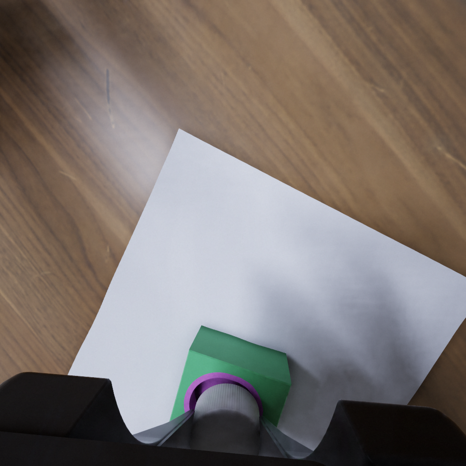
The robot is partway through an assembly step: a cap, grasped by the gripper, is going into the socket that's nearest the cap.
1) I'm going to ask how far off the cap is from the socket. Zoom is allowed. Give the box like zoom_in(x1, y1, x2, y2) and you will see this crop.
zoom_in(170, 326, 310, 466)
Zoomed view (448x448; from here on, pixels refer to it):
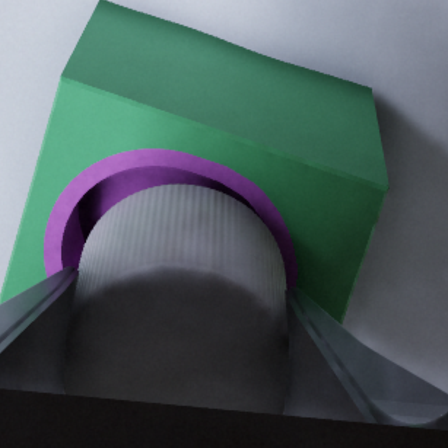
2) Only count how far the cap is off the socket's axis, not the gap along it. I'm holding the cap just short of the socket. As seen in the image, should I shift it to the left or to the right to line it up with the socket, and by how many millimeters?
To the left, 3.6 mm
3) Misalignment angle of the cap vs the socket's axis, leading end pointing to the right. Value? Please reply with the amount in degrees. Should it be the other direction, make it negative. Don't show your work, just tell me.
-5
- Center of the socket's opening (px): (168, 267)
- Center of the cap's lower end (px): (186, 278)
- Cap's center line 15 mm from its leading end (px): (181, 358)
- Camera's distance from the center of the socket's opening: 17.4 cm
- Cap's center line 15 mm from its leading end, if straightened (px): (174, 357)
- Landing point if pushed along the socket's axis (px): (187, 271)
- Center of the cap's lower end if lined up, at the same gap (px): (166, 274)
